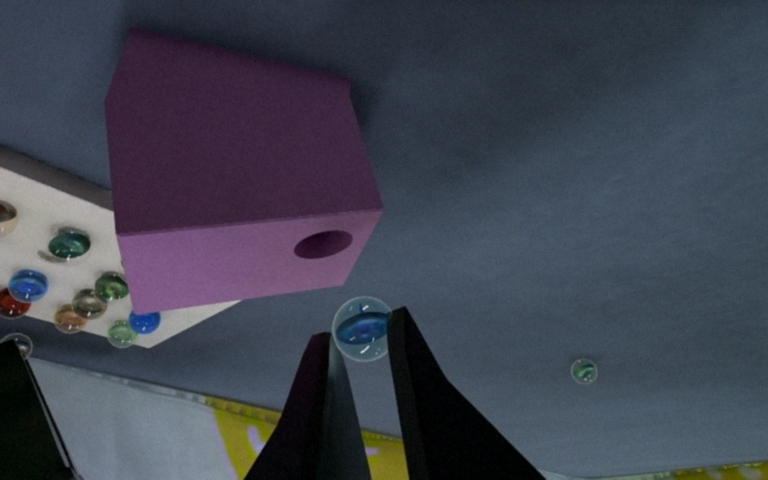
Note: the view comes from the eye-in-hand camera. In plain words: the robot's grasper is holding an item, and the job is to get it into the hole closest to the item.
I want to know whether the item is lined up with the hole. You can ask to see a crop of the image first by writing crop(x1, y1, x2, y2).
crop(200, 150, 480, 430)
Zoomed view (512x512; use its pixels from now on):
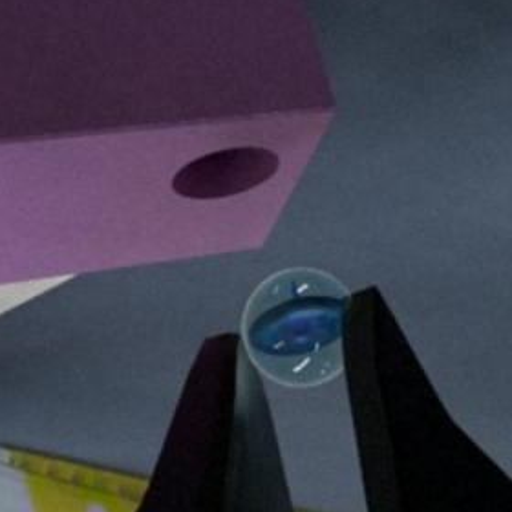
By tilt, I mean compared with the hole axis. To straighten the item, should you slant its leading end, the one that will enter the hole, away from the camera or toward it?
toward
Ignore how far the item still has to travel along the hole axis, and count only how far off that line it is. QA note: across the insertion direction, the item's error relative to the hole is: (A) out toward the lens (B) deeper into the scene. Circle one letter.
A
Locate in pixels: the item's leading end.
x=288, y=279
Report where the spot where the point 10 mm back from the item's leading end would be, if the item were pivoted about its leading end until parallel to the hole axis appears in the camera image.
x=309, y=357
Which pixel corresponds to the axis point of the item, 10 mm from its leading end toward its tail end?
x=306, y=348
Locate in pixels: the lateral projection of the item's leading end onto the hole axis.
x=256, y=296
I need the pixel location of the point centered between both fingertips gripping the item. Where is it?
x=325, y=394
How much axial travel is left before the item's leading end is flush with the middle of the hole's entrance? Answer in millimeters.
17.4 mm
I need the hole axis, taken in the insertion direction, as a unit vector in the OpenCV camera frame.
[-0.26, -0.88, 0.40]
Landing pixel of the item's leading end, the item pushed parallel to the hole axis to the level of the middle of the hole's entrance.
x=255, y=155
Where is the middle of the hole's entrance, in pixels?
x=226, y=174
